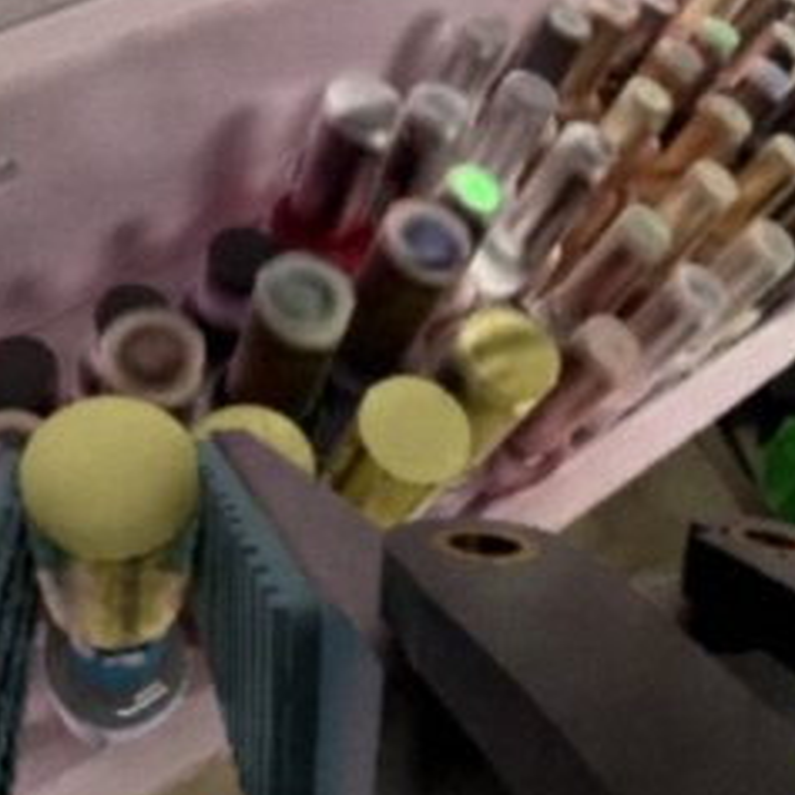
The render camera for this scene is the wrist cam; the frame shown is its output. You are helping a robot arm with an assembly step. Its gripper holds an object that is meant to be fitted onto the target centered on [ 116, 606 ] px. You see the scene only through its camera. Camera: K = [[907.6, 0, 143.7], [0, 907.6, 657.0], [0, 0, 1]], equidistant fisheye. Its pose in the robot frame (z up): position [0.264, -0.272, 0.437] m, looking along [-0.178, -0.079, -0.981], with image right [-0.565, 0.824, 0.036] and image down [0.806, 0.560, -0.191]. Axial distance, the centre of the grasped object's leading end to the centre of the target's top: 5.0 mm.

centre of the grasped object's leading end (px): (113, 580)
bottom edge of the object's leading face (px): (113, 649)
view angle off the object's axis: 19°
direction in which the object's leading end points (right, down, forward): [-0.02, 0.25, 0.97]
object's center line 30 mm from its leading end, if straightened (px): (115, 507)
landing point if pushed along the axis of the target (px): (113, 589)
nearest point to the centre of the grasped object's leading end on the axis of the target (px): (117, 597)

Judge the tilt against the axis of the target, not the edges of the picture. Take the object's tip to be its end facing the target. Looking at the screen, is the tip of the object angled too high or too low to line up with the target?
Too low

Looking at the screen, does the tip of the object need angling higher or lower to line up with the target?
Higher

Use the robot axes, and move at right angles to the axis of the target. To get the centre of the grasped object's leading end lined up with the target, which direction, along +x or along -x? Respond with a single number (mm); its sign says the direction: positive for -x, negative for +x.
-2

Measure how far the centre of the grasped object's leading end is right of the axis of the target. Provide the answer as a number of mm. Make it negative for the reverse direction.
0

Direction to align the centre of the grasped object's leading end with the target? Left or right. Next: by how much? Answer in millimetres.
0 mm

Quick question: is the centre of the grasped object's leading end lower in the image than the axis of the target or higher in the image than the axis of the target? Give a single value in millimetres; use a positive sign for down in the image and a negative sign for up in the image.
-3

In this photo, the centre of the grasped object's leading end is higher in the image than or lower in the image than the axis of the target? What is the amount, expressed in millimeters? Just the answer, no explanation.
higher, 3 mm

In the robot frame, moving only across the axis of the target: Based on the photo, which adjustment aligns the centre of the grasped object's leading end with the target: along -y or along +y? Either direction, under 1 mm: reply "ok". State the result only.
+y

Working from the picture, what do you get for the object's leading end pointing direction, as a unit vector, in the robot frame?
[0.04, 0.05, -1.00]

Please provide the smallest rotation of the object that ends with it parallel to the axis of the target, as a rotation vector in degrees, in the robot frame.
[-3, 2, 0]

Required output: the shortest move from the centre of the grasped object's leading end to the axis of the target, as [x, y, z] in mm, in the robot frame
[2.0, 1.9, 0.0]
